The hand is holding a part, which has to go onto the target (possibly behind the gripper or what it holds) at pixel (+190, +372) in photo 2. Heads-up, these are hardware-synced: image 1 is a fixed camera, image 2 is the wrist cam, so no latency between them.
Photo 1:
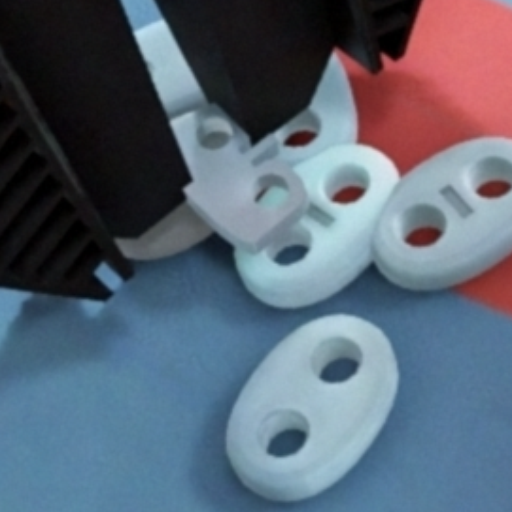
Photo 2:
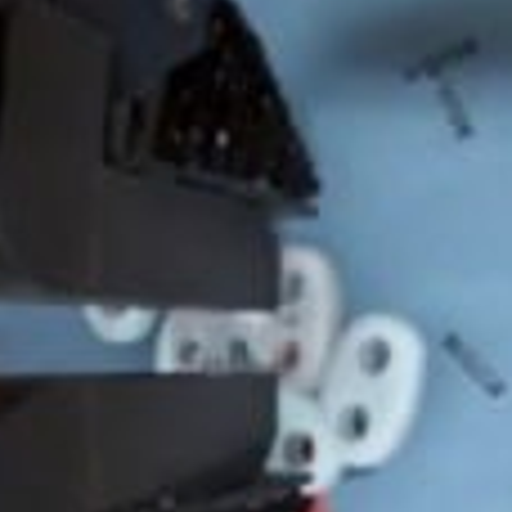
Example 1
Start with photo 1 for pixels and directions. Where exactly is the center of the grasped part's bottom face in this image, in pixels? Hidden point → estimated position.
[237, 180]

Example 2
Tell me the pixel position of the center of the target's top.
[316, 213]

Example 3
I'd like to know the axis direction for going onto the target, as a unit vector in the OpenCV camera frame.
[0.13, 0.50, 0.85]

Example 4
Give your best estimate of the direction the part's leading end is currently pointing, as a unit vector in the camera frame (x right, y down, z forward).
[0.03, 0.43, 0.90]

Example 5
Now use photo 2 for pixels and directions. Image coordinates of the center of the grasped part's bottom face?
[227, 344]

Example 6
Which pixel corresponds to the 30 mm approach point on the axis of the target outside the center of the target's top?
[65, 370]

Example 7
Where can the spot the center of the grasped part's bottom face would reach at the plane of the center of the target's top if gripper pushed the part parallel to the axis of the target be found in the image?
[237, 344]

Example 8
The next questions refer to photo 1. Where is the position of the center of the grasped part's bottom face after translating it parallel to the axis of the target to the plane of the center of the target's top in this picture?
[242, 193]

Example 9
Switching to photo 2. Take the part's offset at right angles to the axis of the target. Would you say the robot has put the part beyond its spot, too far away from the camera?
No

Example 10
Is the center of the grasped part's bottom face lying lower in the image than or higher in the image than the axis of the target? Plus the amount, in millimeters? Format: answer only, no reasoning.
4.4 mm higher

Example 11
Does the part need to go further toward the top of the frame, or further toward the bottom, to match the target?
Further toward the bottom

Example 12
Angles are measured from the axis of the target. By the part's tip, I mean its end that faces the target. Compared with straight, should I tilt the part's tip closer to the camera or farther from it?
Farther from the camera.

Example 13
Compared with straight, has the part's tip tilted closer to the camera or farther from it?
Closer to the camera.

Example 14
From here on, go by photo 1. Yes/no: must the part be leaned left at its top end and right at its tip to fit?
yes

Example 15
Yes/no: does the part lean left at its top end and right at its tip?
no

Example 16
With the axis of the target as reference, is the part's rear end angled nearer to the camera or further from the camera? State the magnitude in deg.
6.8 deg nearer

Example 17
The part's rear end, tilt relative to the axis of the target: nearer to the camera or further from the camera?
nearer
